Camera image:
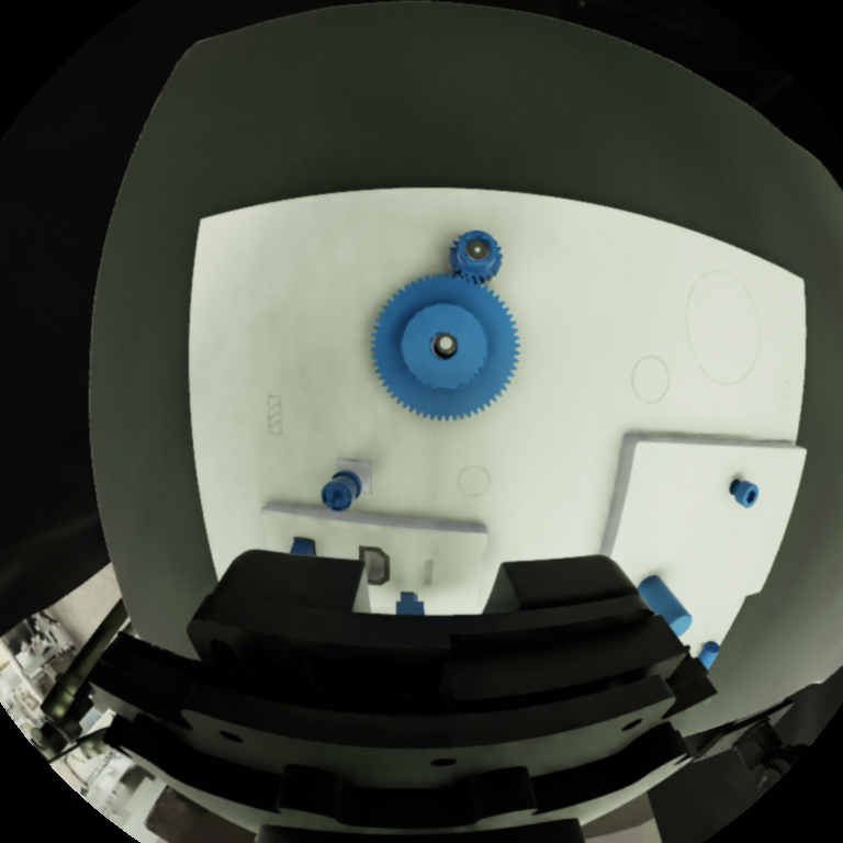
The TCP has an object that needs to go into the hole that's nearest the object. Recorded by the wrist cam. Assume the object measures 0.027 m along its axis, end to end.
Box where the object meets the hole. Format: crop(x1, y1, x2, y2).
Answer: crop(350, 510, 510, 670)
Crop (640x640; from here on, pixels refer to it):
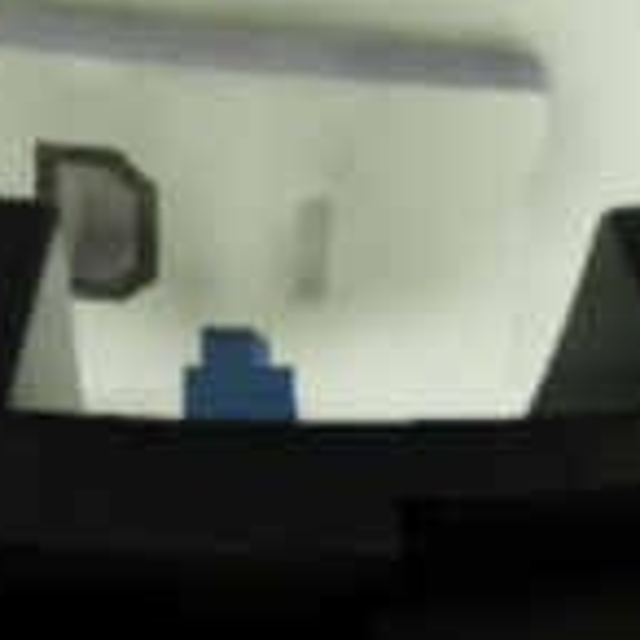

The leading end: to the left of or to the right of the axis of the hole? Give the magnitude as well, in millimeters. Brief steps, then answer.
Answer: Leading end at (234, 380), hole at (96, 227)
Gap along the axis ≈ 13.0 mm
Pushed straight in, it lands at (247, 317)
Its miss has a component of 169.8 px to the right
Scale that way ≈ 7.89 px/mm
Offset = 169.8 / 7.89 = 21.5 mm
=> 21.5 mm right

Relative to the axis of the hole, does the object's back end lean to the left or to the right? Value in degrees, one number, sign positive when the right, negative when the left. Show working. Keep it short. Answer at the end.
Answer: Leading end at (234, 380)
10 mm back along its center line: (235, 433)
If it were straight, that would be at (223, 434)
The difference has a component of 11.2 px to the right
At about 8.72 px/mm, that's 11.2 / 8.72 = 1.3 mm
Its back end leans asin(1.3 / 10) = 7° that way, so its leading end points to the left
=> +7

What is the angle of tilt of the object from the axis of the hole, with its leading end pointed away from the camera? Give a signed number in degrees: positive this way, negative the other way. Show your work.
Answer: Leading end at (234, 380)
10 mm back along its center line: (235, 433)
If it were straight, that would be at (223, 434)
The difference has a component of 3.6 px nearer to the camera
At about 6.14 px/mm, that's 3.6 / 6.14 = 0.6 mm
Its back end leans asin(0.6 / 10) = 3° that way, so its leading end points further from the camera
=> +3

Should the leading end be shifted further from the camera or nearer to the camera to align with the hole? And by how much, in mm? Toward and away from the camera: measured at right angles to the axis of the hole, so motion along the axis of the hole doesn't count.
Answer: 7.3 mm nearer

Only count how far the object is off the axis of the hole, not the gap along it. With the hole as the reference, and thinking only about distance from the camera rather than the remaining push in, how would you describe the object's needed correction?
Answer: Closer to the camera
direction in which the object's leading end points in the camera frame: [-0.04, -0.15, 0.99]
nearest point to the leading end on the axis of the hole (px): (73, 286)
